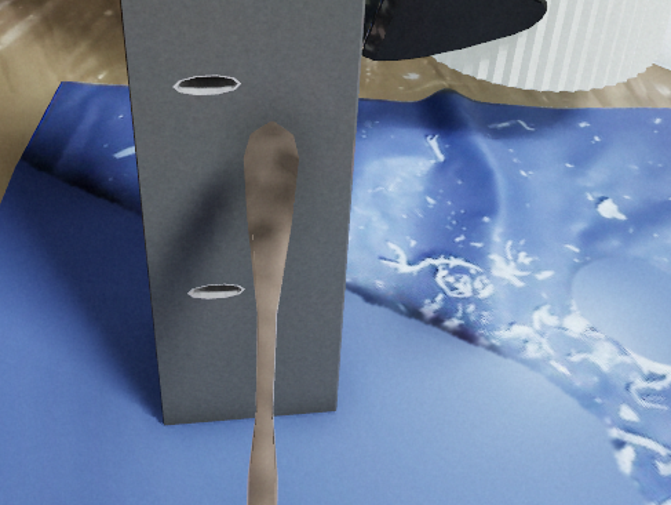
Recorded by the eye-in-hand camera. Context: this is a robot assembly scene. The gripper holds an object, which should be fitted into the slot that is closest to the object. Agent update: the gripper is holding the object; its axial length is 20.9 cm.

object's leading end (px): (272, 122)
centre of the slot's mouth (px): (207, 85)
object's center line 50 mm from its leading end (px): (267, 356)
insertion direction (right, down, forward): [-0.12, -0.64, 0.76]
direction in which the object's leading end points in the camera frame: [0.00, -0.74, 0.68]
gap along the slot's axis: 11 mm
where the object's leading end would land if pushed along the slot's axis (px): (266, 90)
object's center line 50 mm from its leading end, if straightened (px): (308, 325)
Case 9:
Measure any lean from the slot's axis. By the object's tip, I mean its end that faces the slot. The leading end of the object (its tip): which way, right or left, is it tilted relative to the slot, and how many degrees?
Right, 7°
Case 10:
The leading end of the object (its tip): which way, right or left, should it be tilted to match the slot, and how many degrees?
Left, 7°
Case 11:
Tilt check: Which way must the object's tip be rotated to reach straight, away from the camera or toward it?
The tip must be rotated 7° away from the camera.
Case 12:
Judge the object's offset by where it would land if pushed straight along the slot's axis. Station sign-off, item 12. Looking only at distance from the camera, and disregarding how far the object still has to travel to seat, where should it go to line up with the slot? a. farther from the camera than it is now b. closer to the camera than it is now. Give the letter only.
b
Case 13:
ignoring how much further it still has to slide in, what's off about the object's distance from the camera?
it's too far
